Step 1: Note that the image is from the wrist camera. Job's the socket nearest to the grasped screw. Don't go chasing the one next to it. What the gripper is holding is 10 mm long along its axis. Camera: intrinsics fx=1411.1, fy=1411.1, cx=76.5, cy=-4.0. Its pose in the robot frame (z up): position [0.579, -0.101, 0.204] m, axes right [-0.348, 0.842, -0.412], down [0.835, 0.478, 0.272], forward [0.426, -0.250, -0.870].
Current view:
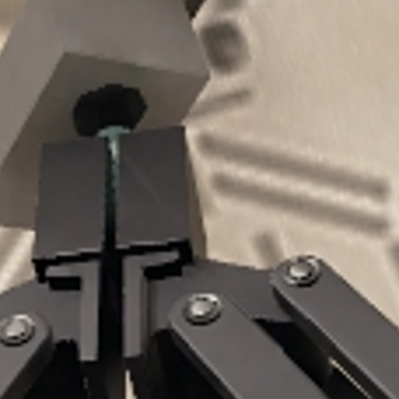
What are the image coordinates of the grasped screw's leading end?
(113, 135)
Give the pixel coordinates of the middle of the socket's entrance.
(108, 112)
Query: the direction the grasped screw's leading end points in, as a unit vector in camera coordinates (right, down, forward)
[-0.10, -0.74, 0.67]
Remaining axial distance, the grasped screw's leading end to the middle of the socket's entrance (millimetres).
1.0 mm
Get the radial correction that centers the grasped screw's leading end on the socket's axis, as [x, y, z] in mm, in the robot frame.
[-2.6, -0.9, 1.4]
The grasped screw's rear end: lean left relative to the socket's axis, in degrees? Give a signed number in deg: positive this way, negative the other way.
7
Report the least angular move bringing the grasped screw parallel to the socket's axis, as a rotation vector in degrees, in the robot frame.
[-3, -5, 5]
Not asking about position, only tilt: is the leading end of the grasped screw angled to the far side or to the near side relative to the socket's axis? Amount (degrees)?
Can't tell exactly from this view: probably between 14 degrees to the near side and 16 degrees to the far side. A closer look or another angle would help.
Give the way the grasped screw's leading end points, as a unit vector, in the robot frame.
[-0.30, -0.60, -0.74]
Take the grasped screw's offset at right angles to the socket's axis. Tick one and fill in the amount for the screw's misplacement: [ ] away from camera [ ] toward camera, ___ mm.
Away from camera, 3.1 mm
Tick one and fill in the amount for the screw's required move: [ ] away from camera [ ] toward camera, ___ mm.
Toward camera, 3.1 mm
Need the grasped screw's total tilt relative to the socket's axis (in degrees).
8 degrees
